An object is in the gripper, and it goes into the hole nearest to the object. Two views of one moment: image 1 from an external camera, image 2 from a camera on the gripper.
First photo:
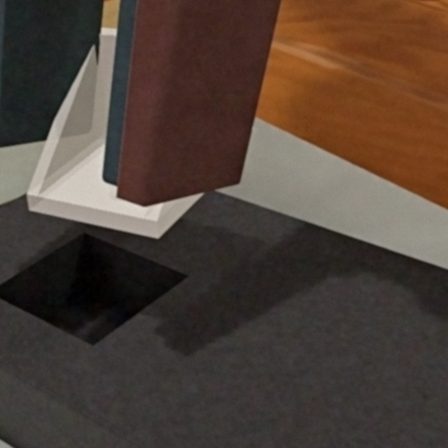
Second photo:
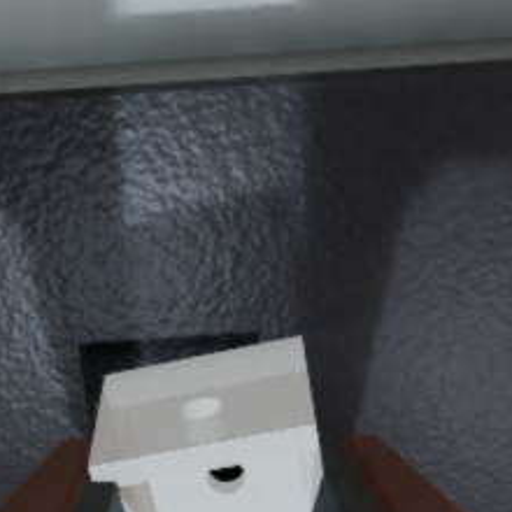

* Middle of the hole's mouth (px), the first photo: (88, 284)
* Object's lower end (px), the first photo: (131, 188)
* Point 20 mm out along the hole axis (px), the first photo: (82, 168)
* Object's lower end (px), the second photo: (222, 449)
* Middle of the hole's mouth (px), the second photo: (175, 426)
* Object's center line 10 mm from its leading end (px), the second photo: (223, 496)
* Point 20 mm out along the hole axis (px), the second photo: (180, 504)
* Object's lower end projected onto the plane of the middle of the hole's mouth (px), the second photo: (214, 389)
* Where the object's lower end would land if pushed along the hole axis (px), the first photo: (132, 282)

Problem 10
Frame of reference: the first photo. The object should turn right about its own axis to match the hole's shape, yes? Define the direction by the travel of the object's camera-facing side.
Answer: No

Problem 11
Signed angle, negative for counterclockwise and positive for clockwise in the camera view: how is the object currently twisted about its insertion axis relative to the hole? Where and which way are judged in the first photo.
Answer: -9°

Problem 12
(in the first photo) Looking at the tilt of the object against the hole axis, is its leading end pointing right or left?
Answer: Right

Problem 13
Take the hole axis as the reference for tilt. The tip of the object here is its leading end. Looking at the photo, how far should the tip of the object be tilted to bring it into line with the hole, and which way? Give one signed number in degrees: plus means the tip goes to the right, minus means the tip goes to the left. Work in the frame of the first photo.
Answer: -4°

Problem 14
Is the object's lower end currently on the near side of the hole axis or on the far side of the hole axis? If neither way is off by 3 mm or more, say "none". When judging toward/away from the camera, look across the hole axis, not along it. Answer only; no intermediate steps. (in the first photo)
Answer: none
